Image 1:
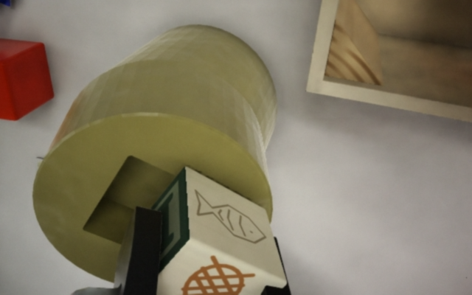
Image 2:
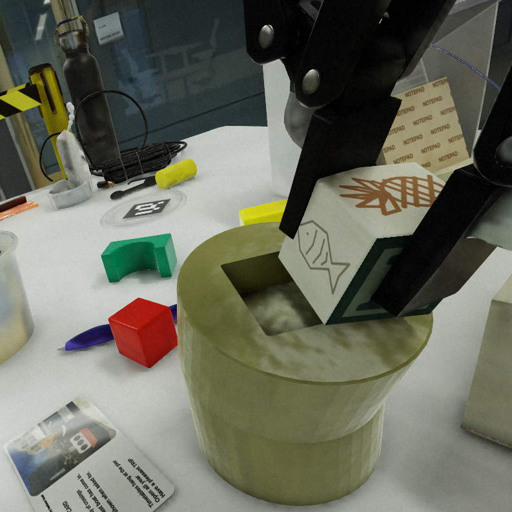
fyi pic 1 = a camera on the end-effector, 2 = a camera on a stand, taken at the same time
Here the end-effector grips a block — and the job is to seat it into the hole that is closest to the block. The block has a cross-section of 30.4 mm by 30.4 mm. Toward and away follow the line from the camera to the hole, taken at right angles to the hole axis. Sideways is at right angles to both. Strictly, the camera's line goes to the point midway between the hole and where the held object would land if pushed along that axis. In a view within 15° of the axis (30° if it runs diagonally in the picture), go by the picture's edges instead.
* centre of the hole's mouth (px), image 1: [155, 215]
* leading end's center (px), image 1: [198, 221]
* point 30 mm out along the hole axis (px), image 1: [143, 293]
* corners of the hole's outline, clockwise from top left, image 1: [128, 154], [231, 201], [177, 266], [81, 229]
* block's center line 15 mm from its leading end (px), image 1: [200, 256]
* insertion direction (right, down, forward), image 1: [-0.04, -0.57, 0.82]
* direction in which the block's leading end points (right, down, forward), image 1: [-0.12, -0.51, 0.85]
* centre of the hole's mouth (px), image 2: [291, 285]
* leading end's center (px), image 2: [346, 283]
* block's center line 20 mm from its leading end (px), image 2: [377, 230]
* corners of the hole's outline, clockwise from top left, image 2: [219, 265], [311, 243], [379, 310], [267, 337]
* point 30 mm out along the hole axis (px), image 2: [313, 208]
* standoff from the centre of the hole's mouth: 6.5 mm
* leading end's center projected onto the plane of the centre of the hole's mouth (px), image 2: [340, 298]
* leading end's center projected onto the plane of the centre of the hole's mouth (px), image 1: [198, 206]
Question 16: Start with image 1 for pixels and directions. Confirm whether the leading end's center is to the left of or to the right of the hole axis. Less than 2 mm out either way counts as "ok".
right
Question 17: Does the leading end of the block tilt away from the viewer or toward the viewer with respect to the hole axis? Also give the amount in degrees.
4° away
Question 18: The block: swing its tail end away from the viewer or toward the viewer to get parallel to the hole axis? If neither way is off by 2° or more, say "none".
away
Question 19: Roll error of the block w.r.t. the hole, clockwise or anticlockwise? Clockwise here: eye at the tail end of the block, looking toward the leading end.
clockwise
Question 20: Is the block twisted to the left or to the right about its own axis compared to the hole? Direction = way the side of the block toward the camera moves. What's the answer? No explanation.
right
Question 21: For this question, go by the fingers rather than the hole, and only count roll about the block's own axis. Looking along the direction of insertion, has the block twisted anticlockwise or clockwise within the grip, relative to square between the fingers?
clockwise
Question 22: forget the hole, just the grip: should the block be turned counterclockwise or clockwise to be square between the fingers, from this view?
counterclockwise
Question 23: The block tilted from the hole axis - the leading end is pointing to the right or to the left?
left
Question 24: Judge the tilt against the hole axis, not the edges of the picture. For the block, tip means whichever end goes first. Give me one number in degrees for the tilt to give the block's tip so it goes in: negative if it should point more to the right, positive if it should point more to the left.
-4°
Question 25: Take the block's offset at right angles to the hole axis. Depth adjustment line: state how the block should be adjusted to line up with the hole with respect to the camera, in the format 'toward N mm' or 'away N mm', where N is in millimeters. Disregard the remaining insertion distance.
away 5.2 mm
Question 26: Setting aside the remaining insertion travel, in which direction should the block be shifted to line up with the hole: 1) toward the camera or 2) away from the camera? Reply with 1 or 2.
2
